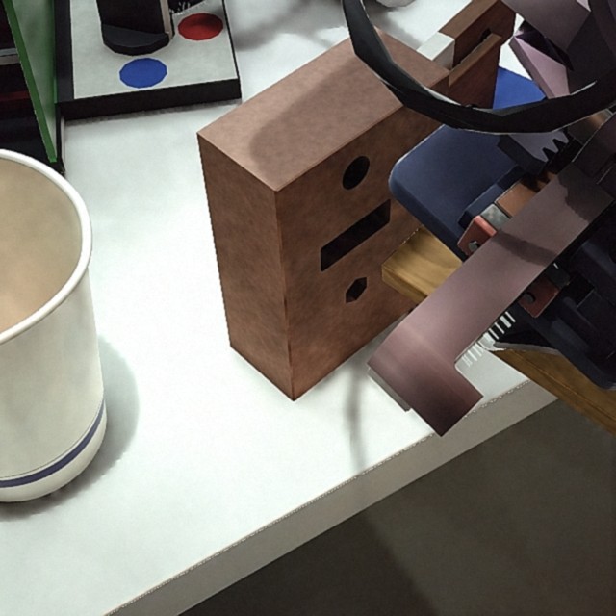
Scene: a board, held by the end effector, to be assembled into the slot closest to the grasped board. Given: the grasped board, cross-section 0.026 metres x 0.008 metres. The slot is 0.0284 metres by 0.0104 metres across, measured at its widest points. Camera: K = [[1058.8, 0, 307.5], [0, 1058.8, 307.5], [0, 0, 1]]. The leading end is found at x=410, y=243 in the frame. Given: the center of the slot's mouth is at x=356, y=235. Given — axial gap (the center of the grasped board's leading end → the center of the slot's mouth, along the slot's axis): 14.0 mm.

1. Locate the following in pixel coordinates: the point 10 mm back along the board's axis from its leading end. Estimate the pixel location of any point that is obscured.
x=437, y=261

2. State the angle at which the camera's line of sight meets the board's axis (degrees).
66

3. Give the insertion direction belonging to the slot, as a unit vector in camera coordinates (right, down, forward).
[-0.68, -0.55, 0.48]

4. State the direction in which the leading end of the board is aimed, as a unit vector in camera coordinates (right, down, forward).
[-0.73, -0.52, 0.44]

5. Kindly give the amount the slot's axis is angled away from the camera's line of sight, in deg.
61

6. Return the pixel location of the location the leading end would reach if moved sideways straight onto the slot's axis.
x=391, y=260

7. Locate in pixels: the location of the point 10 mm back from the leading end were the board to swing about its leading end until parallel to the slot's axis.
x=436, y=262

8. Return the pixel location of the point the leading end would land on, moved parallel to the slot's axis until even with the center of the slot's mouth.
x=375, y=218

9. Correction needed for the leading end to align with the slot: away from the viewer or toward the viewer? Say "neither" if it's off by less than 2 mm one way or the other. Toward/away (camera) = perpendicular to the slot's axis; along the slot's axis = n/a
Toward

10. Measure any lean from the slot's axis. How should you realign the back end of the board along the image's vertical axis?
Tilt it down

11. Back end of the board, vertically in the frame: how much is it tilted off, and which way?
3°, up

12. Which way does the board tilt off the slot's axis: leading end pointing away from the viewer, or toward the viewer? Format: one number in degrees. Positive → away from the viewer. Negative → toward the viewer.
-2

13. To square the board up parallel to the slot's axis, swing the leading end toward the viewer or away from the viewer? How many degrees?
2° away
